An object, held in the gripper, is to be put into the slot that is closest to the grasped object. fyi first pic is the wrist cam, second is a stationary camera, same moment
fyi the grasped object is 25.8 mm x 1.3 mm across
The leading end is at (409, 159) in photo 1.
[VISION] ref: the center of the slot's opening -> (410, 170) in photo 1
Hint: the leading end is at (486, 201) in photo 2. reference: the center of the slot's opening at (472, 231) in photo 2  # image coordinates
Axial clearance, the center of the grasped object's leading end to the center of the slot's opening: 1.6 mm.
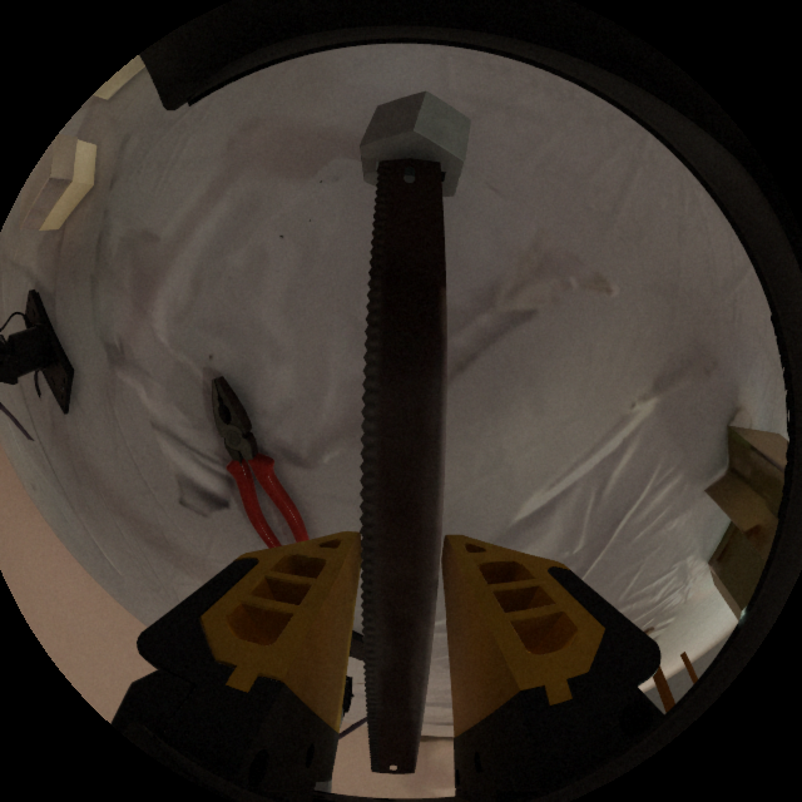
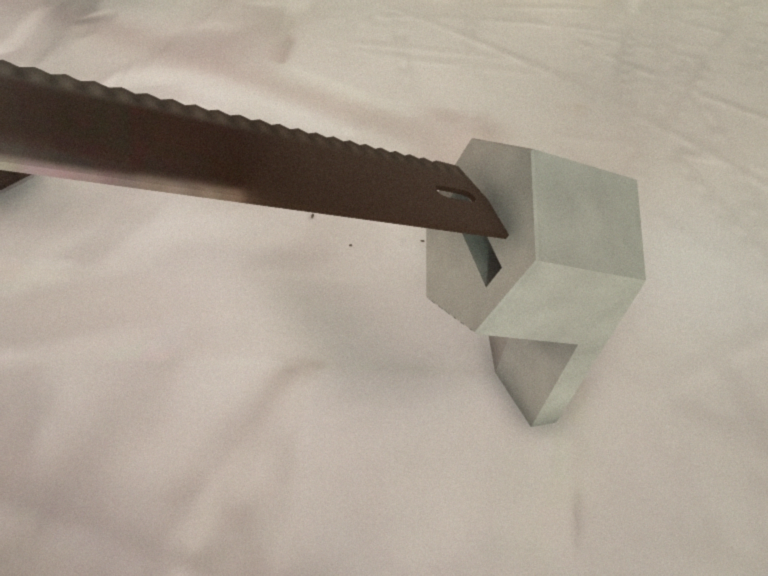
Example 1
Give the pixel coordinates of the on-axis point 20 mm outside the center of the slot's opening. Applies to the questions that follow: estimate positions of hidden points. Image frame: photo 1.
(401, 202)
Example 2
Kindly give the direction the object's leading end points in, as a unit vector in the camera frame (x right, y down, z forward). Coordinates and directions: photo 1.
[0.03, -1.00, 0.07]
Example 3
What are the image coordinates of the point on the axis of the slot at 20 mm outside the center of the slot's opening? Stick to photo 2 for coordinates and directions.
(403, 218)
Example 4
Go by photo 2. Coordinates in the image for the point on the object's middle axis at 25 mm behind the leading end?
(405, 186)
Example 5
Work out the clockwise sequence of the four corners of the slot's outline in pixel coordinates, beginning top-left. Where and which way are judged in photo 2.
(460, 181), (502, 267), (486, 287), (447, 201)
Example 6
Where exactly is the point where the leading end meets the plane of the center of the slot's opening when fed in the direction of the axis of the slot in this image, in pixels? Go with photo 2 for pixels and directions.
(491, 203)
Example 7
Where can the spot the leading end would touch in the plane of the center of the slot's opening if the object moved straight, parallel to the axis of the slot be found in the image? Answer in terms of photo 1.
(410, 157)
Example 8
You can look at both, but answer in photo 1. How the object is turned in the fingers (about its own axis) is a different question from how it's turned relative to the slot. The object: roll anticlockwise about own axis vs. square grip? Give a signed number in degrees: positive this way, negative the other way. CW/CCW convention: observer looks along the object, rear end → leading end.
0.5
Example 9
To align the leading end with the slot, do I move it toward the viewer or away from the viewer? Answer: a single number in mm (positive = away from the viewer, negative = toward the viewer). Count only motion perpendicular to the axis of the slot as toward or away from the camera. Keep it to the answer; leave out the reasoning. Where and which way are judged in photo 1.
9.3
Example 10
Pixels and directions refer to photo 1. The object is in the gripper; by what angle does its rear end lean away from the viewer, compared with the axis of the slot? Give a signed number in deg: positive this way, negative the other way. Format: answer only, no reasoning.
-5.3
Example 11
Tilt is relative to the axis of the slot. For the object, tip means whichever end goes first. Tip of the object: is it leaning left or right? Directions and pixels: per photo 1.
Left.
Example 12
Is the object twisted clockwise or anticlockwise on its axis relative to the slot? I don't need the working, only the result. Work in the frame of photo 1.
anticlockwise
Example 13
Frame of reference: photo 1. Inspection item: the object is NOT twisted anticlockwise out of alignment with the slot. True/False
False
